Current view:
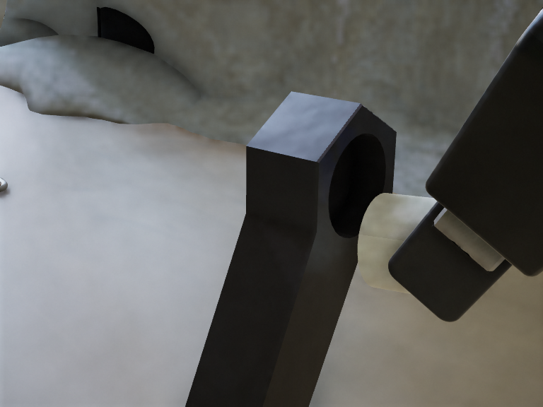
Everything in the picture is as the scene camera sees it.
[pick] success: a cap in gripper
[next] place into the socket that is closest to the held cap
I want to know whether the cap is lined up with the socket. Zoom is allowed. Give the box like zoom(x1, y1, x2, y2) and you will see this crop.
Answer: zoom(180, 40, 510, 370)
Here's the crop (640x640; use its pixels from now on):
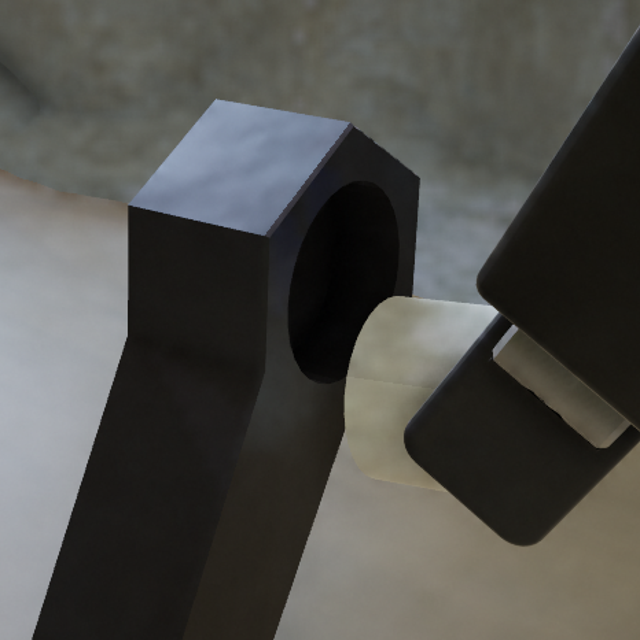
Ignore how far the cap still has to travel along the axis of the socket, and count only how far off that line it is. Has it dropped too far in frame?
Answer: Yes
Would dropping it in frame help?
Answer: No
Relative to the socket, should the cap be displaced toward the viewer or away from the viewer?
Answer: Toward the viewer
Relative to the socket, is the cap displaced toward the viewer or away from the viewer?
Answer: Away from the viewer
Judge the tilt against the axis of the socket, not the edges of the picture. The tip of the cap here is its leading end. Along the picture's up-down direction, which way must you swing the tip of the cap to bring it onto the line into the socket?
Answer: Upward
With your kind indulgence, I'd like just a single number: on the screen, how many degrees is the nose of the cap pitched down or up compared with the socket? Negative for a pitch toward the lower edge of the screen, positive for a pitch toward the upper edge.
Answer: -7°
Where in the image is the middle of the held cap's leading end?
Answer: [389, 387]
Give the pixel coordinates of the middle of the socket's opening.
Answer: [346, 283]
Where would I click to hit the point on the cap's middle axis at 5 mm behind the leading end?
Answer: [422, 392]
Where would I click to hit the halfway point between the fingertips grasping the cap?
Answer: [511, 433]
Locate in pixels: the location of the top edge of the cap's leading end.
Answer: [403, 296]
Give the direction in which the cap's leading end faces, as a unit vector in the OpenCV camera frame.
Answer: [-0.82, -0.10, 0.57]
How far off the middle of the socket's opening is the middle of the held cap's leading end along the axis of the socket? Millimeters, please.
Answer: 10 mm
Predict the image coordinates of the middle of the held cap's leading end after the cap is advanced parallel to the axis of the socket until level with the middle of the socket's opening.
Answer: [330, 371]
